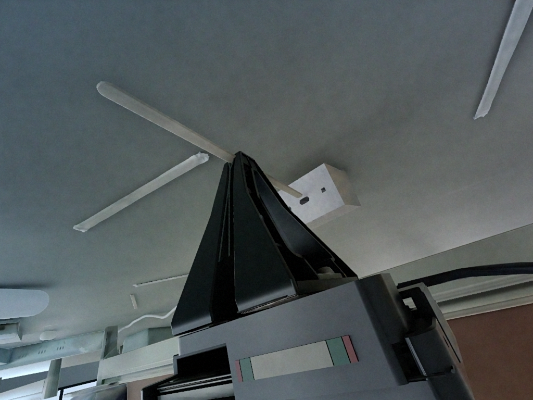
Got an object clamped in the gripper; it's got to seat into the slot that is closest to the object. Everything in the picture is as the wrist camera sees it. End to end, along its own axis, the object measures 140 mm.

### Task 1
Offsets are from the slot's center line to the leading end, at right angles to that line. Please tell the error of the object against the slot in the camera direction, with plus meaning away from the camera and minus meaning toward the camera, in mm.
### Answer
+1.6 mm
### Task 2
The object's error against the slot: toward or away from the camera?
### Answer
Away
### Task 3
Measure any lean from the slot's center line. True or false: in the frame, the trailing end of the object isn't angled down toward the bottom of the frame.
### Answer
True
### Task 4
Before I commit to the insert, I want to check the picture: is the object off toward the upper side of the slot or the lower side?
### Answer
It's off toward the upper side in the picture.
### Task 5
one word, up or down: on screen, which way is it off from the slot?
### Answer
up
